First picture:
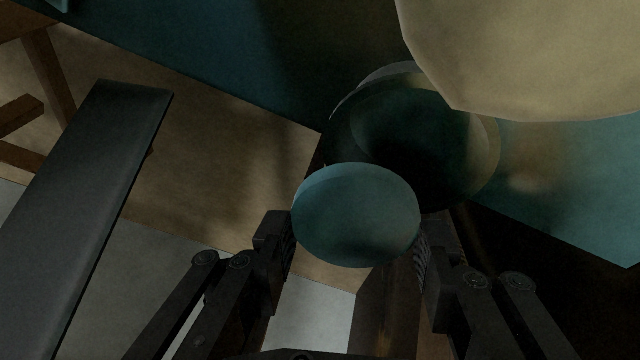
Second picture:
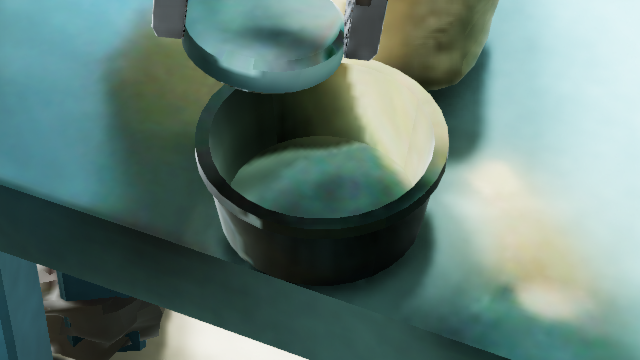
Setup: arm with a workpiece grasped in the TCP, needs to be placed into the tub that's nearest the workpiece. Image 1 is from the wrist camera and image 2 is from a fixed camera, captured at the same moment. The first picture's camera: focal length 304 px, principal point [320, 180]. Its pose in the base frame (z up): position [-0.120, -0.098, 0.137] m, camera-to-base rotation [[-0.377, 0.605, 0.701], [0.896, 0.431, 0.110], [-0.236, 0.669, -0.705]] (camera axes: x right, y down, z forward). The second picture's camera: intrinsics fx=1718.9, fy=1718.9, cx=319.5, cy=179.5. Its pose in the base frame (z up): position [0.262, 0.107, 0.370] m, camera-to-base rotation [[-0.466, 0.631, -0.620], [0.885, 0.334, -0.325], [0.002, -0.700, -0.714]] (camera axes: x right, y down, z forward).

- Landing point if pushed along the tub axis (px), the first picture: [365, 153]
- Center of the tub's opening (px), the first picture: [404, 158]
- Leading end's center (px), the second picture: [261, 47]
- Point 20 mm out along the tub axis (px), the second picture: [321, 84]
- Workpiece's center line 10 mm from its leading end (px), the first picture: [353, 229]

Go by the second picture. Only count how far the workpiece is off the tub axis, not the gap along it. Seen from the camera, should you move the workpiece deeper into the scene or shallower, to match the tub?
Shallower
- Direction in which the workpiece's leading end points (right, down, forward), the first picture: [0.11, -0.62, 0.78]
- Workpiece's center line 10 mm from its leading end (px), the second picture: [266, 17]

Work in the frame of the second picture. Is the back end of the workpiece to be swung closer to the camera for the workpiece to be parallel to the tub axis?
Yes

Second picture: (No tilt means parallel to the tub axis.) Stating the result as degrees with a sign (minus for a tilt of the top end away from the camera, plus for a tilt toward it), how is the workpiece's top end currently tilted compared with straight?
-4°
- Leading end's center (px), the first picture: [354, 208]
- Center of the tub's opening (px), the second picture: [321, 136]
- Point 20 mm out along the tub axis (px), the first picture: [401, 190]
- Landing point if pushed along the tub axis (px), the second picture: [264, 134]

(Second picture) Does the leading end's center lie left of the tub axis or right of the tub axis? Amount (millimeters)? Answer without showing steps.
Left, 16.2 mm

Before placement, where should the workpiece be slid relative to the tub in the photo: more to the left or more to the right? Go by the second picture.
It should be slid more to the right.

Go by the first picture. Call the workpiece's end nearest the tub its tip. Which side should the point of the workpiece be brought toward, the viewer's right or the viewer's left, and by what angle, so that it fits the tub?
The viewer's right, 7°
